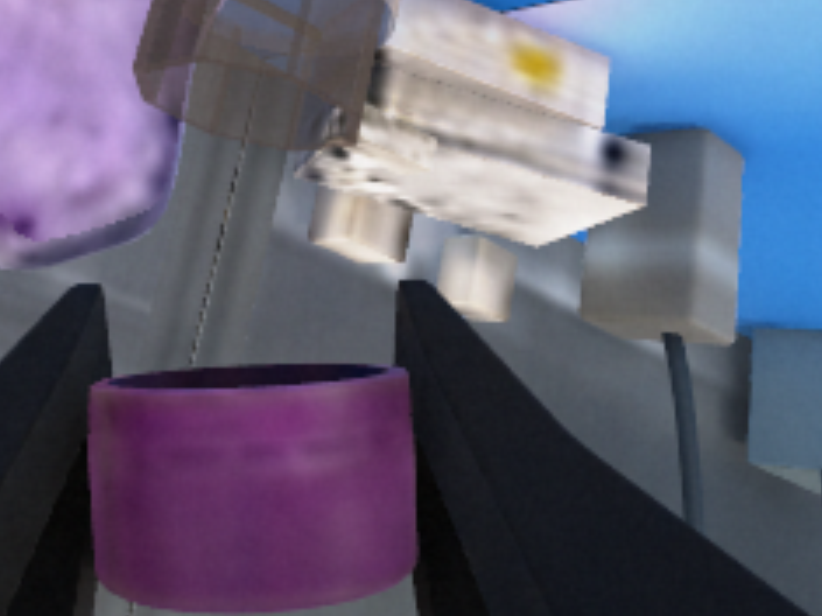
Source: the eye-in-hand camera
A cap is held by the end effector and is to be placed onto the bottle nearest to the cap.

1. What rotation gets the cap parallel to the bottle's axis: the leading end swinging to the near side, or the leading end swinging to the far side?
far side
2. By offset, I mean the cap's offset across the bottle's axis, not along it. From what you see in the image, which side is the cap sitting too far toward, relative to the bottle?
The right
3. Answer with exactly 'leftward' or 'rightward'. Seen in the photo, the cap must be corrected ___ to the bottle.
leftward
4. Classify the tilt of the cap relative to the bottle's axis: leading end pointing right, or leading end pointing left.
left
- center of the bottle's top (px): x=247, y=107
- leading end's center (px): x=248, y=375
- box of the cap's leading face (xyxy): [86, 362, 410, 391]
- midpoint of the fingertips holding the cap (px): x=251, y=329
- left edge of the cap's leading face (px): x=88, y=382
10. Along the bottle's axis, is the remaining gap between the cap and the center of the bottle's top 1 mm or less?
no
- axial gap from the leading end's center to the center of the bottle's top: 25 mm
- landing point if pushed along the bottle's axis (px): x=302, y=129
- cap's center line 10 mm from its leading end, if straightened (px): x=223, y=487
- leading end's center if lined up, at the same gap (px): x=187, y=356
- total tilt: 18.8 deg
